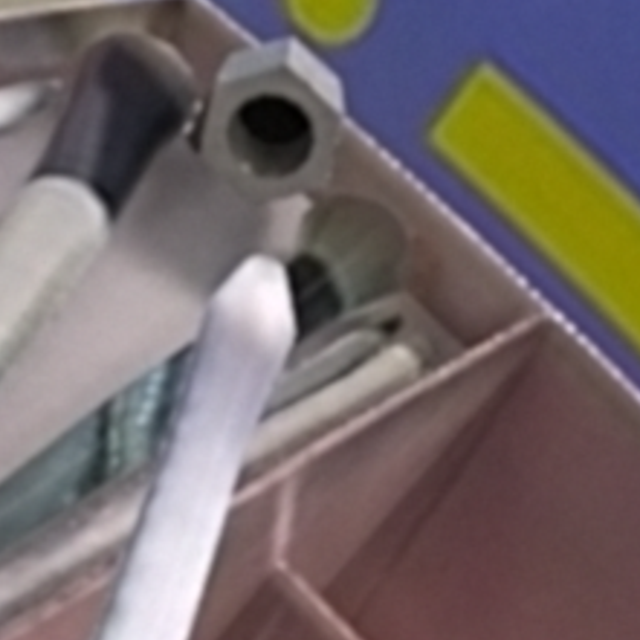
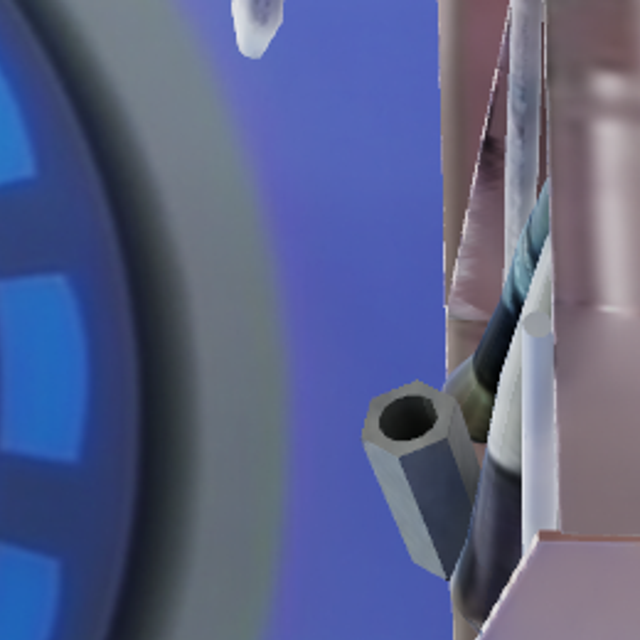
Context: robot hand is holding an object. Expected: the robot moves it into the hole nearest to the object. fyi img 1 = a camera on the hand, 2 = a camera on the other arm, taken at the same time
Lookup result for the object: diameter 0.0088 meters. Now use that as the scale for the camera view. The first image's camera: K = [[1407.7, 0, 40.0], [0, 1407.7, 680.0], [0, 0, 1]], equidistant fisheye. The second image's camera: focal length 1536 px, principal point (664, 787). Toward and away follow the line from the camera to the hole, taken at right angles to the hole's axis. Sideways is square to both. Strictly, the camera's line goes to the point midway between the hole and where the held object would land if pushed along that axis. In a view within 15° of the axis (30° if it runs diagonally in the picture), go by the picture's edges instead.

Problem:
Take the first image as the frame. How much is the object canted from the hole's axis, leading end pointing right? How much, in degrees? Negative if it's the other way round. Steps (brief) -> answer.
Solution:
Leading end at (264, 271)
30 mm back along its center line: (185, 505)
If it were straight, that would be at (249, 371)
The difference has a component of 58.7 px left
At about 12.59 px/mm, that's 58.7 / 12.59 = 4.7 mm
Its back end leans asin(4.7 / 30) = 9° that way, so its leading end points right
So: +9
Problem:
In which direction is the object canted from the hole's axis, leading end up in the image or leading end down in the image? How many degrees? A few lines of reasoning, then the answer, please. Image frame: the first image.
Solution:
Leading end at (264, 271)
30 mm back along its center line: (185, 505)
If it were straight, that would be at (249, 371)
The difference has a component of 155.1 px down in the image
At about 11.65 px/mm, that's 155.1 / 11.65 = 13.3 mm
Its back end leans asin(13.3 / 30) = 26° that way, so its leading end points up in the image
So: Up, 26°
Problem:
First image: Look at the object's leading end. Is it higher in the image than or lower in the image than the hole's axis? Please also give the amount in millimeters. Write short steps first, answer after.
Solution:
Leading end at (264, 271), hole at (270, 136)
Gap along the axis ≈ 94.6 mm
Pushed straight in, it lands at (285, 121)
Its miss has a component of 15.5 px up in the image
Scale that way ≈ 6.07 px/mm
Offset = 15.5 / 6.07 = 2.6 mm
So: Higher, 2.6 mm
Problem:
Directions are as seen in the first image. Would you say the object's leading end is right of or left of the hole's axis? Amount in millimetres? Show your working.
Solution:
Leading end at (264, 271), hole at (270, 136)
Gap along the axis ≈ 94.6 mm
Pushed straight in, it lands at (285, 121)
Its miss has a component of 14.3 px right
Scale that way ≈ 6.29 px/mm
Offset = 14.3 / 6.29 = 2.3 mm
So: Right, 2.3 mm
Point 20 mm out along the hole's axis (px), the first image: (266, 158)
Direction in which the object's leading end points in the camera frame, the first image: [0.31, -0.82, 0.48]
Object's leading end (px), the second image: (250, 52)
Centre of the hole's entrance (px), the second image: (408, 417)
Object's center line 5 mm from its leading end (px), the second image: (254, 26)
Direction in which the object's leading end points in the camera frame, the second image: [-0.34, 0.56, 0.75]
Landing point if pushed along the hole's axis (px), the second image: (394, 417)
